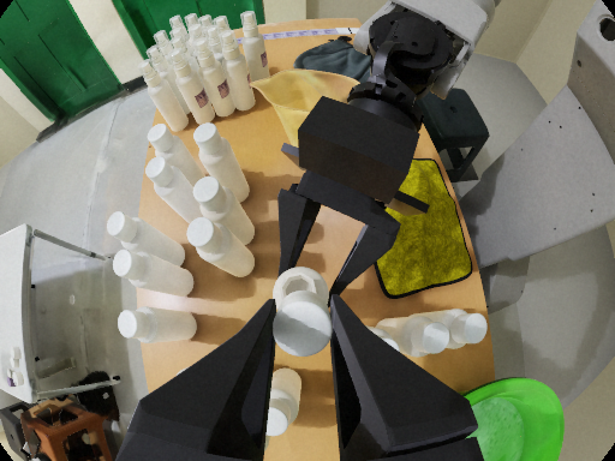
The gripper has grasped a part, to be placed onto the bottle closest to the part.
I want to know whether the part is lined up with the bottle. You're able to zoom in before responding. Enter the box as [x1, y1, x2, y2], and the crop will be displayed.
[210, 230, 370, 390]
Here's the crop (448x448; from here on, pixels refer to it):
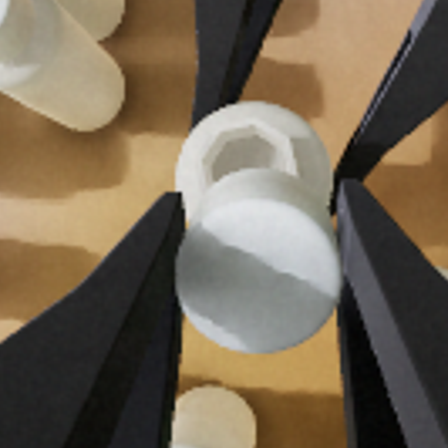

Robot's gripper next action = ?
Tilt the part's rear end 16 deg up in the image, pivoting on its bottom. Move the part 3.3 mm left and 13.0 mm up in the image. Then guide it straight on.

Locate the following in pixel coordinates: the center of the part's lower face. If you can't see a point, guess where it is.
(261, 236)

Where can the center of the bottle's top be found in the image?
(246, 168)

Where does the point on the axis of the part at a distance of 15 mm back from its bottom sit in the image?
(259, 264)

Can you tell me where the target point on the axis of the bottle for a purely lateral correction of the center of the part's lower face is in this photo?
(243, 163)
